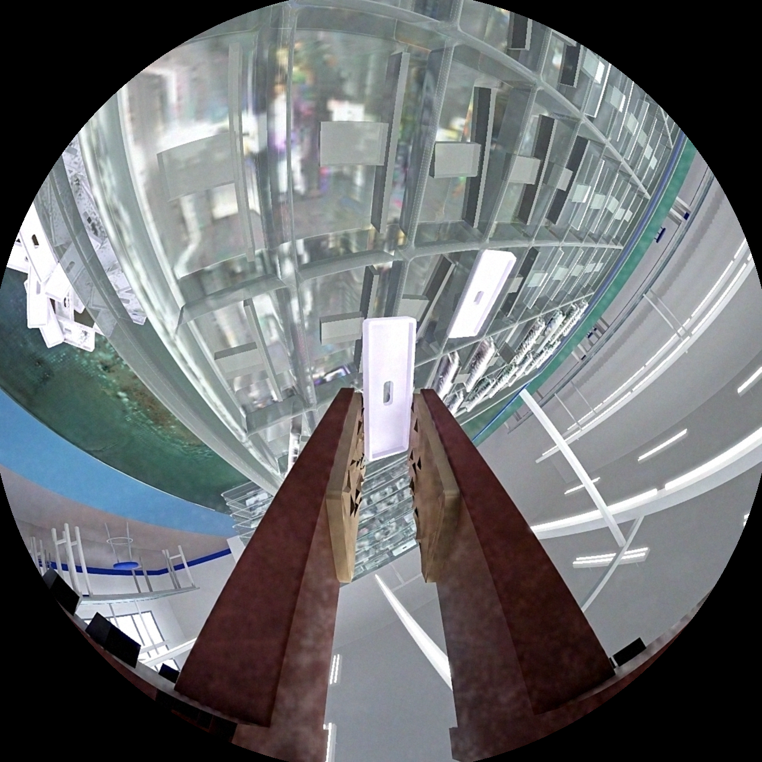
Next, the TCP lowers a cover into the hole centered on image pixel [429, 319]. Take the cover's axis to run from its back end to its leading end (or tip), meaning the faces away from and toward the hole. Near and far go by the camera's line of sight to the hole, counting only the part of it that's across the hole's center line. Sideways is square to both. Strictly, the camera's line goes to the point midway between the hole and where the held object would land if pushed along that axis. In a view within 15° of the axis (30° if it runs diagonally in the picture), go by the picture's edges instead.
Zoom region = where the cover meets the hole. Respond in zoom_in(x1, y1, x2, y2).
zoom_in(100, 150, 540, 590)
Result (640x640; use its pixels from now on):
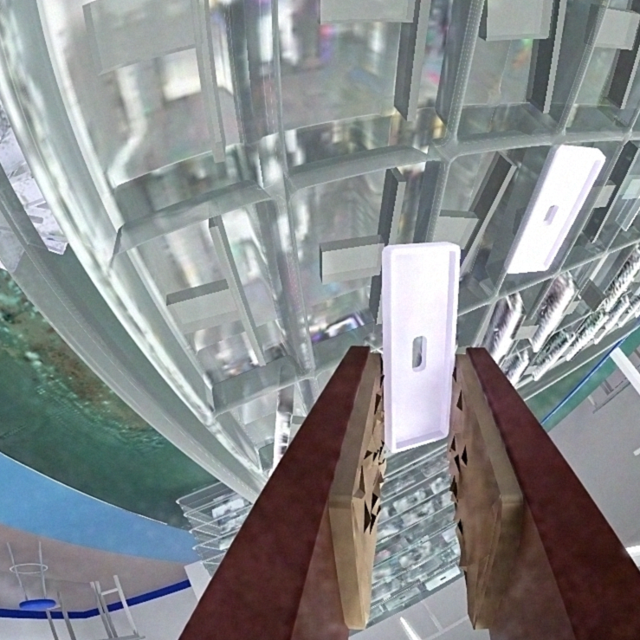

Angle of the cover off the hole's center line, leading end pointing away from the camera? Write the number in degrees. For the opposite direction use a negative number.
29

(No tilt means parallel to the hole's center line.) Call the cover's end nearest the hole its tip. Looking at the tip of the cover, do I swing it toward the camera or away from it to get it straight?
Toward

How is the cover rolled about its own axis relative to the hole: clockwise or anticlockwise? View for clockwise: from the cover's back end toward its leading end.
clockwise

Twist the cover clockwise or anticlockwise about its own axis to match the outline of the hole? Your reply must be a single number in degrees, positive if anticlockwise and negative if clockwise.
11

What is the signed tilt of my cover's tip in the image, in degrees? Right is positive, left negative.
-15°
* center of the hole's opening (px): x=478, y=245
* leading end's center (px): x=415, y=350
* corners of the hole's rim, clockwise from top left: x=453, y=158, x=554, y=145, x=492, y=298, x=416, y=329
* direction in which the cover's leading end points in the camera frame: [-0.44, -0.35, 0.83]
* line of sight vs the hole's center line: 60 degrees
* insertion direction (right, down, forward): [-0.49, -0.75, 0.44]
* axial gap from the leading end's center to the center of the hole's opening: 11 mm
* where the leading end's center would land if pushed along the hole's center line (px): x=385, y=304
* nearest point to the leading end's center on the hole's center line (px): x=514, y=286
